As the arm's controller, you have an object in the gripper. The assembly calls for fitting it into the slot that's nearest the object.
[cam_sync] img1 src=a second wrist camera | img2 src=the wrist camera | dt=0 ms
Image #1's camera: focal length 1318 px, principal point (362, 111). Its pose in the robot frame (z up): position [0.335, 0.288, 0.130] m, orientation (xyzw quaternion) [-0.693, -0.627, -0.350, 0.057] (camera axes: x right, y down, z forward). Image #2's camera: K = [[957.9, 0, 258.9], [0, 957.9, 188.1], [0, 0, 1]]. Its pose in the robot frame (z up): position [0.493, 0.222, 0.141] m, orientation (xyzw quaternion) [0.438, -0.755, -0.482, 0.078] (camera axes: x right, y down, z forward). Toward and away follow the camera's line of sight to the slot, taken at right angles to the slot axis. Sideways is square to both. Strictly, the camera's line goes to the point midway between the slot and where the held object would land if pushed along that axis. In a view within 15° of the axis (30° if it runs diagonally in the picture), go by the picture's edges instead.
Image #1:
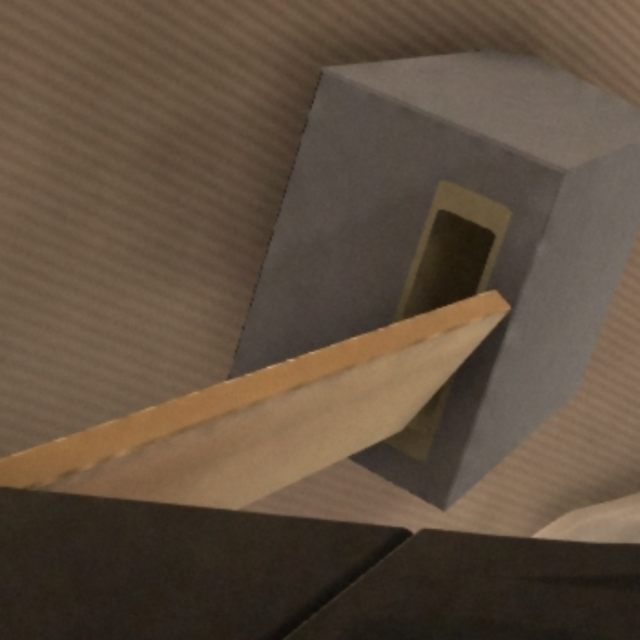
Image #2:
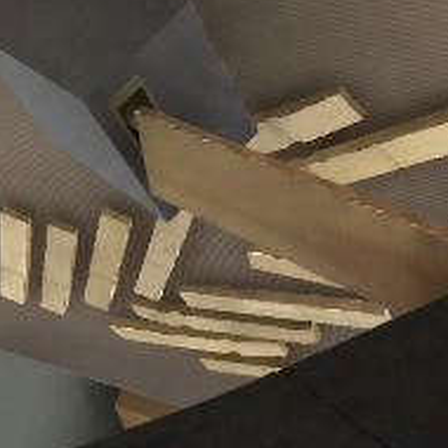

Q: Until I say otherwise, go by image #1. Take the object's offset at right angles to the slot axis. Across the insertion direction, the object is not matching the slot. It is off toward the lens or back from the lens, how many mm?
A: Toward the lens, 1 mm.

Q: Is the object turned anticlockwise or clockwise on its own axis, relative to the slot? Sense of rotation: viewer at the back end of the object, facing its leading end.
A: clockwise

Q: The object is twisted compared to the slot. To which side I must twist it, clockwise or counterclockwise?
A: Counterclockwise

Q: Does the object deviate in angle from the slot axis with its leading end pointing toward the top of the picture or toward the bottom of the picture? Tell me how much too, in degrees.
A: 5 deg down

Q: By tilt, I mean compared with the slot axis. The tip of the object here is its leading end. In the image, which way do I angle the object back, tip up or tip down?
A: Tip up

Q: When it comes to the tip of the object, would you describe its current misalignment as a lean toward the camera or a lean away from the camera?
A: Toward

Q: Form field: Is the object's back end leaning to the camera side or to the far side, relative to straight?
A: The back end leans 4° to the far side.
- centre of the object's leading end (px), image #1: (446, 362)
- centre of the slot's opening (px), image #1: (432, 322)
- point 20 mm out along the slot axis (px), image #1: (343, 372)
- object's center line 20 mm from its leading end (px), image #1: (334, 408)
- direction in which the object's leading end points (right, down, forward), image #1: [0.53, -0.04, 0.84]
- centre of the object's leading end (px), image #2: (147, 151)
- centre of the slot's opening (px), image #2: (154, 137)
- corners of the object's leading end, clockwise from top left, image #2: (134, 110), (144, 105), (160, 189), (151, 195)
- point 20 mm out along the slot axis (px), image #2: (219, 176)
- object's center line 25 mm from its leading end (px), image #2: (241, 192)
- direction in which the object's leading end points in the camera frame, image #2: [-0.73, -0.31, 0.61]
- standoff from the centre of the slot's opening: 3 mm
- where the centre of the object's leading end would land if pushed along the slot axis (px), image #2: (137, 144)
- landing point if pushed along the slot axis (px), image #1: (459, 353)
